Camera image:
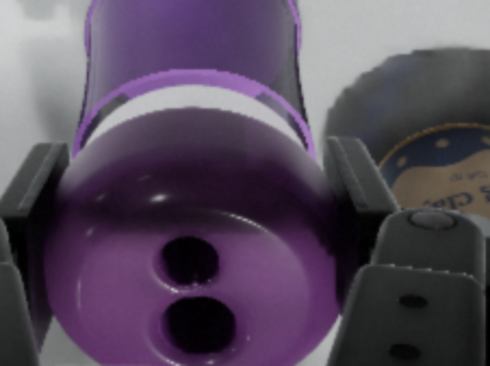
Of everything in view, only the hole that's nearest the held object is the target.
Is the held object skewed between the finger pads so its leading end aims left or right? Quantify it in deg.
0°
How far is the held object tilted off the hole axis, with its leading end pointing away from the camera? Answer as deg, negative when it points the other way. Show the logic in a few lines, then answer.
If it were straight, the held object would be seen about 44° from end-on
It's seen about 35° from end-on
Its rear end leans 44 - 35 = 9° toward the camera, so its leading end points away from the camera
=> 9
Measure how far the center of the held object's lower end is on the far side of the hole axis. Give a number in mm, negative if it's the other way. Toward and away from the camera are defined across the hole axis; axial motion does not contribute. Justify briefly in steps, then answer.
Leading end at (193, 187), hole at (192, 166)
Gap along the axis ≈ 8.2 mm
Pushed straight in, it lands at (193, 155)
Its miss has a component of 10.6 px toward the camera
Scale that way ≈ 4.19 px/mm
Offset = 10.6 / 4.19 = 2.5 mm
=> -2.5
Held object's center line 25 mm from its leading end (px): (193, 286)
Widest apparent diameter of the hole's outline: 230 px
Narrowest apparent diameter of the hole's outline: 170 px
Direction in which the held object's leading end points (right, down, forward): [0.07, -0.46, 0.89]
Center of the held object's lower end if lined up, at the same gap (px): (193, 198)
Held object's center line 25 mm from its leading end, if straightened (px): (194, 305)
